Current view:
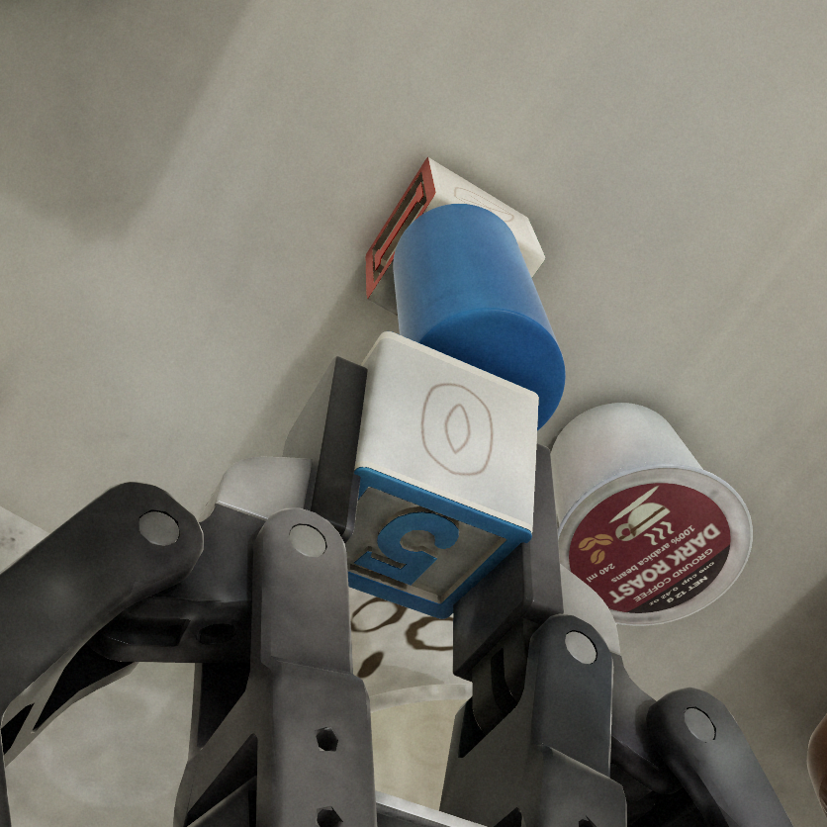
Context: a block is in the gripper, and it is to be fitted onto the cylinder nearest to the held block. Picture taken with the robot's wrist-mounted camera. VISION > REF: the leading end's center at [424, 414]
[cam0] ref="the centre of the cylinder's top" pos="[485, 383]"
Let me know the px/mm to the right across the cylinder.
5.6

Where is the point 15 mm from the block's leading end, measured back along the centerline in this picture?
[415, 480]

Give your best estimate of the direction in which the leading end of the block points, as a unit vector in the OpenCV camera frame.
[0.13, -0.75, 0.64]

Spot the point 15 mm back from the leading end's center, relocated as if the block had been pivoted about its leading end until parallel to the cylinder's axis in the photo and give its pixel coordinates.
[430, 458]

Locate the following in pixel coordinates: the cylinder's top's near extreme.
[473, 309]

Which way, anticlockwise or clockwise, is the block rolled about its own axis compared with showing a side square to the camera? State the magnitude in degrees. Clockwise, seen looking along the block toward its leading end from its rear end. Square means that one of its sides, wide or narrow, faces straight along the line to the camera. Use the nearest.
21° clockwise

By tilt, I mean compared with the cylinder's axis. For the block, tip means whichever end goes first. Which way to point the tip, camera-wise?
Away from the camera.

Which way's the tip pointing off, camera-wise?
Toward the camera.

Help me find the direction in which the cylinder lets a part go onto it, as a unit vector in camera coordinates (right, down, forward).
[-0.02, -0.51, 0.86]

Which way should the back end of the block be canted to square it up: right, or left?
It should be canted right.

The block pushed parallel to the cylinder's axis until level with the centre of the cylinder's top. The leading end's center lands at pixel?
[421, 391]

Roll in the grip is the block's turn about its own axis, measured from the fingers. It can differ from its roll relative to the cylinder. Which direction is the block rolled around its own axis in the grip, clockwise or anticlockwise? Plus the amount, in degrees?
1° anticlockwise

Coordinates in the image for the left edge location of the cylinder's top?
[405, 397]

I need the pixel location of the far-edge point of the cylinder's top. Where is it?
[497, 451]

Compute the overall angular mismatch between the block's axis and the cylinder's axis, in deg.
21
